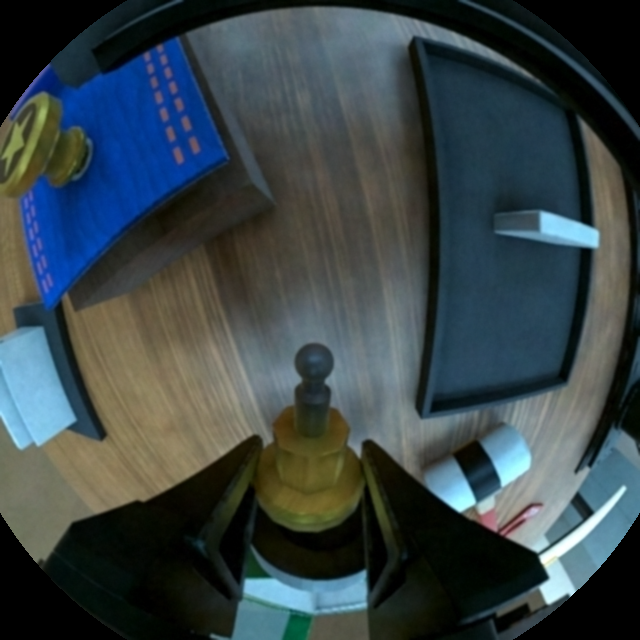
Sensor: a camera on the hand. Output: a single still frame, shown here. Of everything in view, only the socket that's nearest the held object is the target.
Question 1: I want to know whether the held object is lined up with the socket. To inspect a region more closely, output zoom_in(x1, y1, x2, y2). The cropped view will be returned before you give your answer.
zoom_in(130, 240, 490, 600)
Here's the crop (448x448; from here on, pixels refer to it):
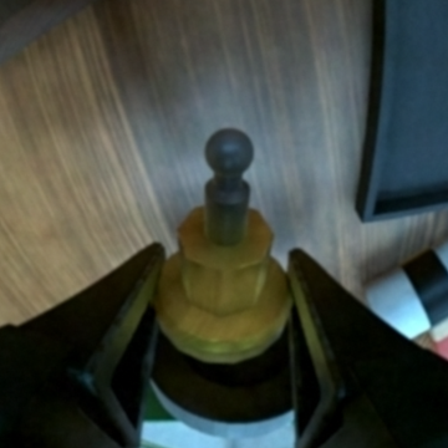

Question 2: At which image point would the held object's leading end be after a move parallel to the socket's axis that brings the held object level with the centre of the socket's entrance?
(221, 346)

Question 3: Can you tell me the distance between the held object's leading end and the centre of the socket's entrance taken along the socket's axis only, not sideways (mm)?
26.8 mm

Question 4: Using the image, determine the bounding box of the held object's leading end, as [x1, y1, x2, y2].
[157, 255, 287, 362]

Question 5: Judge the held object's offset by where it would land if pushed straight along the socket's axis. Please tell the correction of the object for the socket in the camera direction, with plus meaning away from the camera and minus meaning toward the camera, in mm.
+4.1 mm

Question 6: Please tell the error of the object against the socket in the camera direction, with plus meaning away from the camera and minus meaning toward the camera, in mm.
-4.1 mm

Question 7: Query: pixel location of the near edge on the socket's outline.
(235, 387)

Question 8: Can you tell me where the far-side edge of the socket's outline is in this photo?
(239, 296)

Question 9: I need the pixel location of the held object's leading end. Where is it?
(222, 304)

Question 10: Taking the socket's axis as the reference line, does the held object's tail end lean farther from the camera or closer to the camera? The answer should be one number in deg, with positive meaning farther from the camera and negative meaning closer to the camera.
-9

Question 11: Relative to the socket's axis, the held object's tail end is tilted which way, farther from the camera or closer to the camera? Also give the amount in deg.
closer, 9°

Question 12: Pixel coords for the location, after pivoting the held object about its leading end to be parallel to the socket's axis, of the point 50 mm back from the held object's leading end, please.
(226, 156)

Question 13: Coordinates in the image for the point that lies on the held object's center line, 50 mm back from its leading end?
(228, 176)

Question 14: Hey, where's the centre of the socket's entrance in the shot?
(237, 338)

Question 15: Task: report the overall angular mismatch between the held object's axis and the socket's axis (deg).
9°
